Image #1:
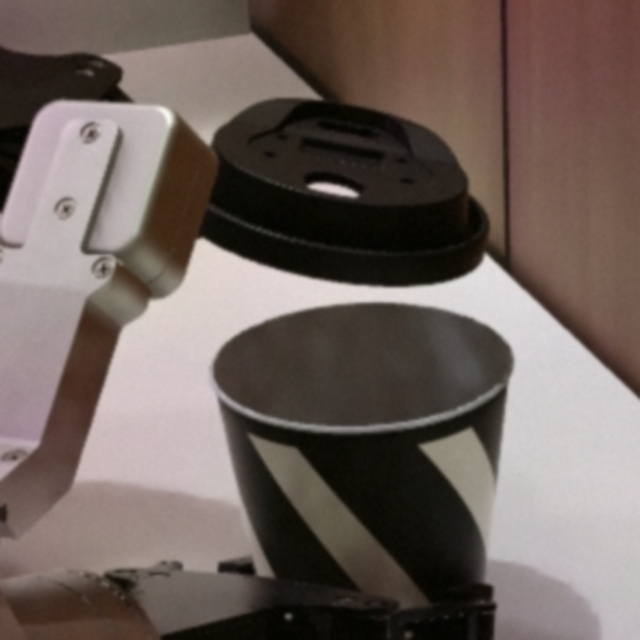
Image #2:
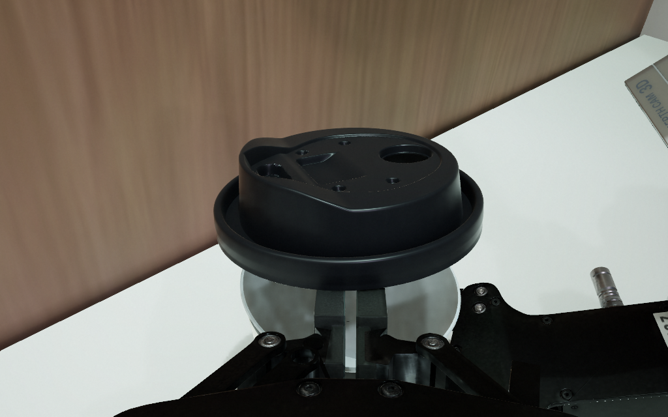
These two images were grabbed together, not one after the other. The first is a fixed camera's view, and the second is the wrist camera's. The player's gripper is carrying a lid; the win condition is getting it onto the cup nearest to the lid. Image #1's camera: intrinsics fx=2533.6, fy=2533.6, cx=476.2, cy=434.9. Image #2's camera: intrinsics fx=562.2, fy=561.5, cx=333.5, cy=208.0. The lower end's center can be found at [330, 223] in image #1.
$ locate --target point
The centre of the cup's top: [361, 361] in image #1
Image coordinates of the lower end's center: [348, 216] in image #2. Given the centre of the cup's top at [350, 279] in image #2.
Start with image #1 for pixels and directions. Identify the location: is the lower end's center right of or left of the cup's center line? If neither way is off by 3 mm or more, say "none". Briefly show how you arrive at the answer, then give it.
Lower end at [330, 223], cup at [361, 361]
Gap along the axis ≈ 39.4 mm
Pushed straight on, it lands at [336, 350]
Its miss has a component of 24.4 px left
Scale that way ≈ 3.47 px/mm
Offset = 24.4 / 3.47 = 7.0 mm
Final answer: Left
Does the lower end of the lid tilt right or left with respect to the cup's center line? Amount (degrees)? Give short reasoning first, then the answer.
Lower end at [330, 223]
20 mm back along its center line: [342, 157]
If it were straight, that would be at [326, 157]
The difference has a component of 15.6 px right
At about 3.58 px/mm, that's 15.6 / 3.58 = 4.4 mm
Its top leans asin(4.4 / 20) = 13° that way, so its lower end points left
Final answer: 13 degrees left
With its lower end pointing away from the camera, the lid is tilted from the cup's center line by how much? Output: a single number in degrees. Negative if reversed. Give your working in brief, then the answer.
If it were straight, the lid would be seen about 69° from end-on
It's seen about 70° from end-on
Its top leans 70 - 69 = 1° away from the camera, so its lower end points toward the camera
Final answer: -1
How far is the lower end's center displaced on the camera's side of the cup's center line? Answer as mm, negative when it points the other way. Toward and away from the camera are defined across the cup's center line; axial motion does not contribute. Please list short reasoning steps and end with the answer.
Image #1: lower end at [330, 223], cup at [361, 361]
Image #2: lower end at [348, 216], cup at [350, 279]
Let g be the gap along the axis, d the offset away from image #1's camera, and s the offset to the right in image #1
s ≈ -7.0 mm
In image #1 it looks 39.4 mm out along the axis: 0.91 g + 0.41 d = 39.4
In image #2 it looks -3.5 mm across the axis (right is positive): -0.84 d - 0.54 s = -3.5
Solving: g = 39.4 mm, d = 8.7 mm
Final answer: -8.7
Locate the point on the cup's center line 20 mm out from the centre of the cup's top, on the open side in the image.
[358, 297]
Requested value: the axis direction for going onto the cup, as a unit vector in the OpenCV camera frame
[0.02, 0.90, 0.44]
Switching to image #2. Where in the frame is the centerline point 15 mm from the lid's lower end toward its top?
[346, 176]
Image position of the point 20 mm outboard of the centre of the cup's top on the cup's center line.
[355, 241]
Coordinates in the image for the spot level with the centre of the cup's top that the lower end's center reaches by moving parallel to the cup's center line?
[339, 296]
